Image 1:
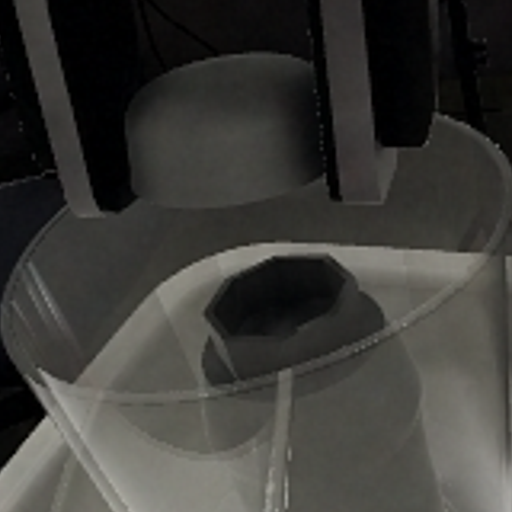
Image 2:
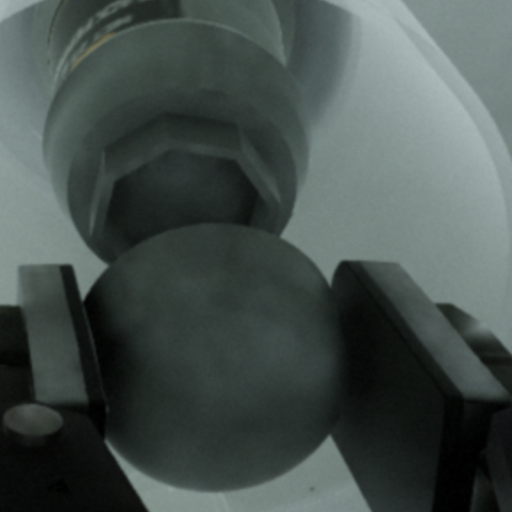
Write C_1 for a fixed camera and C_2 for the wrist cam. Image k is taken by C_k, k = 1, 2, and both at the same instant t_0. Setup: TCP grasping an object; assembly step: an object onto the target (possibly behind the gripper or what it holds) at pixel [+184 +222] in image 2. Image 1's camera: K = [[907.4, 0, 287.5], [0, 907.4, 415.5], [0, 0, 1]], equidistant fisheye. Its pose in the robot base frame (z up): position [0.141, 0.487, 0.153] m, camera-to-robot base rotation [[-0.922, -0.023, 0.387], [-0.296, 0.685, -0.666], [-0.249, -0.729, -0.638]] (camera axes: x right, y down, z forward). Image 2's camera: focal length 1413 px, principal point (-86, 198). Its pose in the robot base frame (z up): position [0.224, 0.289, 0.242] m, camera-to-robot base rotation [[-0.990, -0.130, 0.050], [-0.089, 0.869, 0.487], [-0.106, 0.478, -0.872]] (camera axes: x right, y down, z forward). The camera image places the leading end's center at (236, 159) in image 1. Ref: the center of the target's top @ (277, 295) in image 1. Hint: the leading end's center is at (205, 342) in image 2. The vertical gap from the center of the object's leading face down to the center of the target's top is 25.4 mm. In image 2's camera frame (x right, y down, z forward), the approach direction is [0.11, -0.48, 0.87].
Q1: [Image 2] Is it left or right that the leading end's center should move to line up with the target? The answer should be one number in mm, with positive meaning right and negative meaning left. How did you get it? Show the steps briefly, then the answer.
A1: Leading end at (205, 342), target at (184, 222)
Gap along the axis ≈ 25.4 mm
Pushed straight on, it lands at (191, 234)
Its miss has a component of 5.4 px right
Scale that way ≈ 7.68 px/mm
Offset = 5.4 / 7.68 = 0.7 mm
Answer: -0.7
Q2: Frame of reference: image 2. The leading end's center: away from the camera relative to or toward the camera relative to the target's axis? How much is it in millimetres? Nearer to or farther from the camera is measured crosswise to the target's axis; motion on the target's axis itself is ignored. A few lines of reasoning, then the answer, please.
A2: Image 2: leading end at (205, 342), target at (184, 222)
Image 1: leading end at (236, 159), target at (277, 295)
Let g be the gap along the axis, d the offset away from image 2's camera, and s the offset to the right in image 2
s ≈ 0.7 mm
In image 2 it looks 14.2 mm out along the axis: 0.5 g + 0.87 d = 14.2
In image 1 it looks 20.4 mm out along the axis: 0.85 g - 0.52 d - 0.11 s = 20.4
Solving: g = 25.2 mm, d = 1.8 mm
Answer: 1.8 mm away
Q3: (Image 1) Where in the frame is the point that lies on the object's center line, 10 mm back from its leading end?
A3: (224, 94)
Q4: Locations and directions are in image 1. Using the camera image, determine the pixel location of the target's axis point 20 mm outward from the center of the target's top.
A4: (243, 186)
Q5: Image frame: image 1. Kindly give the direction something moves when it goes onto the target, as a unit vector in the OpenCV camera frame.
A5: [0.25, 0.73, 0.64]
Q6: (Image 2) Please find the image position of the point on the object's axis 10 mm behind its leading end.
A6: (221, 389)
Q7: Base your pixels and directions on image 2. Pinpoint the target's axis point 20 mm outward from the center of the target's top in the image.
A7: (194, 305)
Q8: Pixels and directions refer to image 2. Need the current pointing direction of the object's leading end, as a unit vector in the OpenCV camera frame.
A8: [0.01, -0.42, 0.91]
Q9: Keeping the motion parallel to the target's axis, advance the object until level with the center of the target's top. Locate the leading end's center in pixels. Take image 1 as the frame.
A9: (281, 301)
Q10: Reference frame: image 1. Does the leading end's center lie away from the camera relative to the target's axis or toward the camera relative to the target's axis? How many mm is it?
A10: 1.9 mm toward
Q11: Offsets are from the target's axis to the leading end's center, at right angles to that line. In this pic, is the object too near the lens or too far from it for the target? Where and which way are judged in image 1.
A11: Too near
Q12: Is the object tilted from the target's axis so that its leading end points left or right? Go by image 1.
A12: left
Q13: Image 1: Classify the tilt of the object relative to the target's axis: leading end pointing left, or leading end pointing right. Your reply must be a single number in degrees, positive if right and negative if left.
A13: -7
